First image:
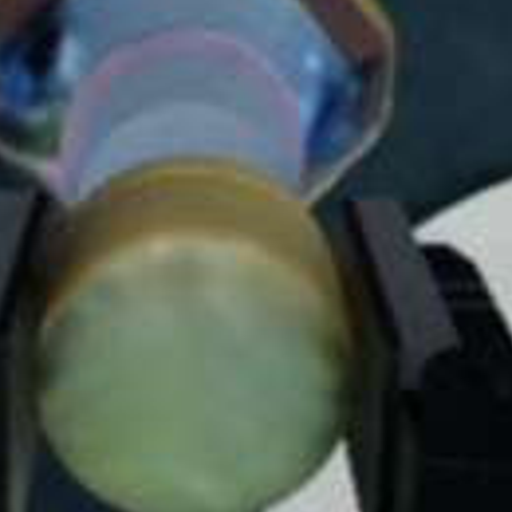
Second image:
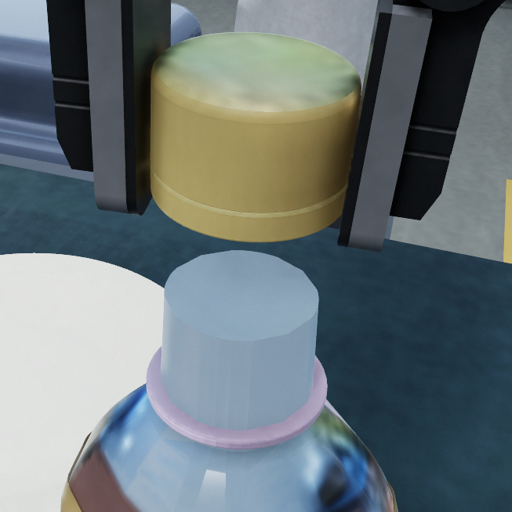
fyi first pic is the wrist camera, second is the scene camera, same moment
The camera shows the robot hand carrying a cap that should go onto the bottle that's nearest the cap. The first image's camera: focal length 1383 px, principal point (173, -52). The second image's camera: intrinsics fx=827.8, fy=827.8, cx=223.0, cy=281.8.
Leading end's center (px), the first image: (190, 290)
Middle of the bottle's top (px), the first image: (186, 205)
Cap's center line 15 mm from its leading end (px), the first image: (192, 355)
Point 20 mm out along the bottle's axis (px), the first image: (189, 276)
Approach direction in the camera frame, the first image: [-0.01, -0.21, 0.98]
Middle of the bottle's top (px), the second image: (241, 292)
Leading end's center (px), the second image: (248, 189)
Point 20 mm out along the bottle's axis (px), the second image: (248, 191)
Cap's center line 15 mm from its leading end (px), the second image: (255, 104)
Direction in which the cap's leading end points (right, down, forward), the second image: [-0.05, 0.81, 0.59]
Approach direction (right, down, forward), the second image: [-0.04, 0.82, 0.57]
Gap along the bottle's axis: 19.2 mm
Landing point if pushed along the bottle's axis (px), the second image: (242, 285)
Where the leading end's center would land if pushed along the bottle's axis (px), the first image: (187, 221)
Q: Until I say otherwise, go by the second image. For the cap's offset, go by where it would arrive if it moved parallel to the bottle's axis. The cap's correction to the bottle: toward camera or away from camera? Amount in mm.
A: Toward camera, 2.1 mm.
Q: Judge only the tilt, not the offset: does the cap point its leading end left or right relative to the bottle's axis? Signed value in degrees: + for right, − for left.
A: 0
